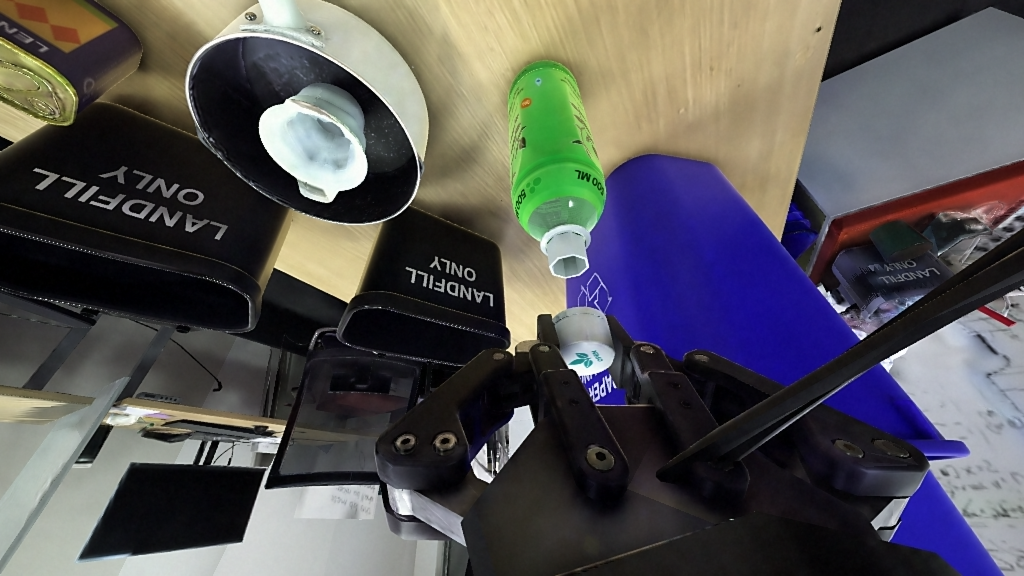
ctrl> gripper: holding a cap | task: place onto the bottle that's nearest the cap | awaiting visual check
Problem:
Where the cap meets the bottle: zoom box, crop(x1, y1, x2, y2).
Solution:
crop(460, 220, 660, 420)
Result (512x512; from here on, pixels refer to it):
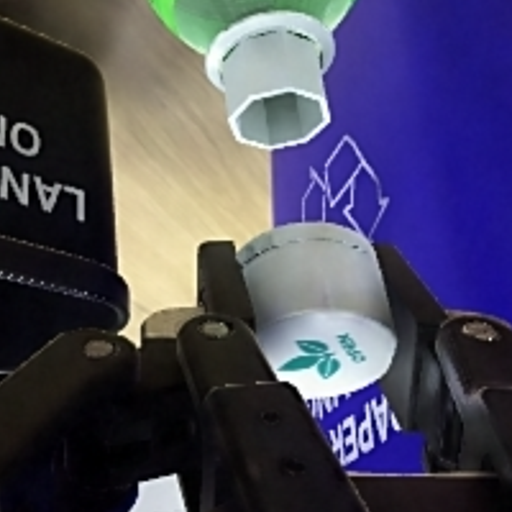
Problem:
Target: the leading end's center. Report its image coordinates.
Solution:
[301, 270]
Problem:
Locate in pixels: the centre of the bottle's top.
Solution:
[279, 120]
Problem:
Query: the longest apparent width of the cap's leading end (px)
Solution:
149 px
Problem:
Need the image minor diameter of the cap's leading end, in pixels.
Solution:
91 px
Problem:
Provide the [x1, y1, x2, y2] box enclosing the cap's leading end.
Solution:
[228, 220, 376, 313]
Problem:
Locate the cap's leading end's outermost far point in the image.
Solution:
[308, 312]
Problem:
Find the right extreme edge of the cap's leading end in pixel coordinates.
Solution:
[376, 259]
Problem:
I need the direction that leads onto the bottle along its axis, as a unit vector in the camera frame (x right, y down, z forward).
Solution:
[-0.03, -0.84, 0.54]
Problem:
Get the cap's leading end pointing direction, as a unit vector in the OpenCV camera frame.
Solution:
[0.01, -0.70, 0.72]
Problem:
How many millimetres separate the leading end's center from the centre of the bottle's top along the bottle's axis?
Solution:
41.9 mm
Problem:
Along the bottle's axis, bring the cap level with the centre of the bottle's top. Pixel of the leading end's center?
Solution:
[275, 105]
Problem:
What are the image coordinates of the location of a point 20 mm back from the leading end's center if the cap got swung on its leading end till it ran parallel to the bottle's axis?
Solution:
[316, 366]
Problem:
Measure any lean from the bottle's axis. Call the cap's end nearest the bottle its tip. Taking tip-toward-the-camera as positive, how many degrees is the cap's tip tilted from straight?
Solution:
-13 degrees
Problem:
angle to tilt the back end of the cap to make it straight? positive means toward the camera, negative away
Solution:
-13°
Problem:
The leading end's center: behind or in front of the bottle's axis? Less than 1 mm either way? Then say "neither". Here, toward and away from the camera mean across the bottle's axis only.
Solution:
in front
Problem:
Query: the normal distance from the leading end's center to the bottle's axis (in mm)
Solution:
5.9 mm
